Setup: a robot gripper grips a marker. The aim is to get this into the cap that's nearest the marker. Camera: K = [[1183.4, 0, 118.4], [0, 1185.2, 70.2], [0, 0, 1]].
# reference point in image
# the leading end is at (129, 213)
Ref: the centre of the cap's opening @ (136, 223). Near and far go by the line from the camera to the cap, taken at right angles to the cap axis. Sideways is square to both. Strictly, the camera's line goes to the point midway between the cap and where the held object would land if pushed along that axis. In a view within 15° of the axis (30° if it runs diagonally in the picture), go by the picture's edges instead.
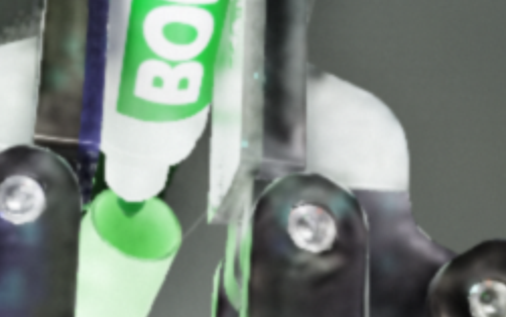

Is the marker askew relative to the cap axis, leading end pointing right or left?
right
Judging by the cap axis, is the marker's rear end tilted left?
yes
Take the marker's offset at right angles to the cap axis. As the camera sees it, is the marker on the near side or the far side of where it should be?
the near side
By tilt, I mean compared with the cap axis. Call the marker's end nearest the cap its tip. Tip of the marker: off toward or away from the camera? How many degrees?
Away, 7°
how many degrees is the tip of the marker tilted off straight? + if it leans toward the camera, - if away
-7°
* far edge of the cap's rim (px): (150, 196)
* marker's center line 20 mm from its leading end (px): (143, 124)
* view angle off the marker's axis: 39°
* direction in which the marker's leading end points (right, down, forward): [-0.10, 0.71, 0.69]
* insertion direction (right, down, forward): [-0.32, 0.71, 0.62]
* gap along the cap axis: 3 mm
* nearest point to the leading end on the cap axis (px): (143, 210)
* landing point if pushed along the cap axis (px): (122, 226)
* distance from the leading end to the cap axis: 3 mm
